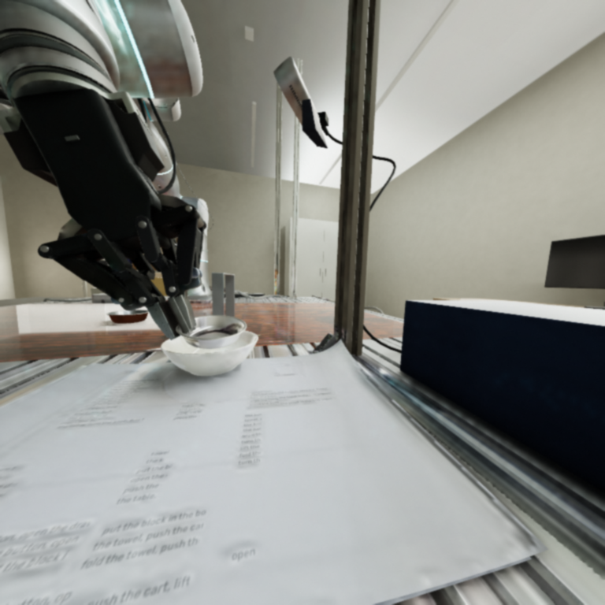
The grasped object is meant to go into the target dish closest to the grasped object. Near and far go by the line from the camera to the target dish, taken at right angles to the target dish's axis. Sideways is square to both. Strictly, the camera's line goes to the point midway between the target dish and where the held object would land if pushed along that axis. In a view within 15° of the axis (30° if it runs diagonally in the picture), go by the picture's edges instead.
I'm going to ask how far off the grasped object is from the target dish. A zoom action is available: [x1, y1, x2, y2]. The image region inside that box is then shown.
[110, 190, 360, 440]
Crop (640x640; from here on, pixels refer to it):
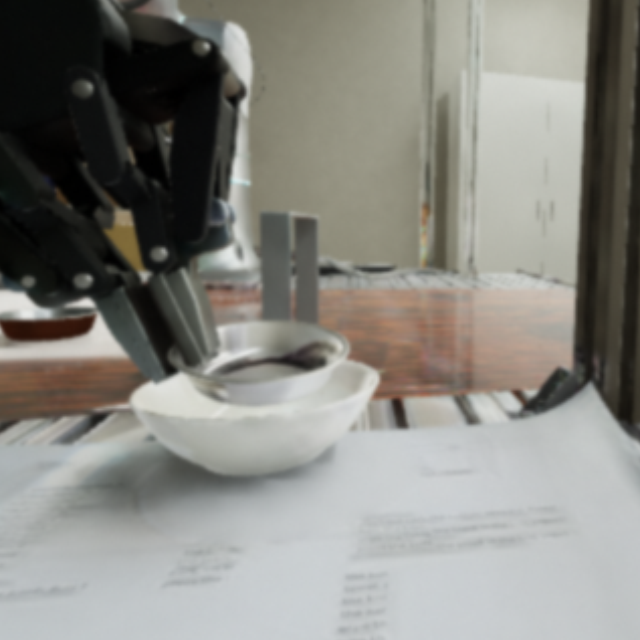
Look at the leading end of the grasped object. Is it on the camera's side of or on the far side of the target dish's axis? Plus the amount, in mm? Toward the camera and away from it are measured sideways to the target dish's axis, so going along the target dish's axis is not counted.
Can't tell exactly from this view: probably between 35.0 mm to the camera's side and 20.0 mm to the camera's side. I'd look again from closer, or from another side.
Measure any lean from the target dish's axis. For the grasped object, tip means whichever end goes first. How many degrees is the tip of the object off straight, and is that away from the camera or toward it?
10°, away from the camera
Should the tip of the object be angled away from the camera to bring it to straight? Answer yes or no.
no
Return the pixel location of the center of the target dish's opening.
(265, 382)
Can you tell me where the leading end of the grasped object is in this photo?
(264, 381)
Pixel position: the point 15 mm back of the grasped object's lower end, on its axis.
(265, 347)
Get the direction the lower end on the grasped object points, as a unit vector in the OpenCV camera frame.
[-0.12, 0.96, 0.25]
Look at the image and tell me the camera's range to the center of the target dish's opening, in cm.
25.9 cm
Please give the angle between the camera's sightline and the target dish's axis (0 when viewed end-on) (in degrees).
74°
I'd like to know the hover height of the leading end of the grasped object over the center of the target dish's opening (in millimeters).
7.7 mm
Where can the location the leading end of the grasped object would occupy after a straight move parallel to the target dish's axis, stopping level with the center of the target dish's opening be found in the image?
(265, 400)
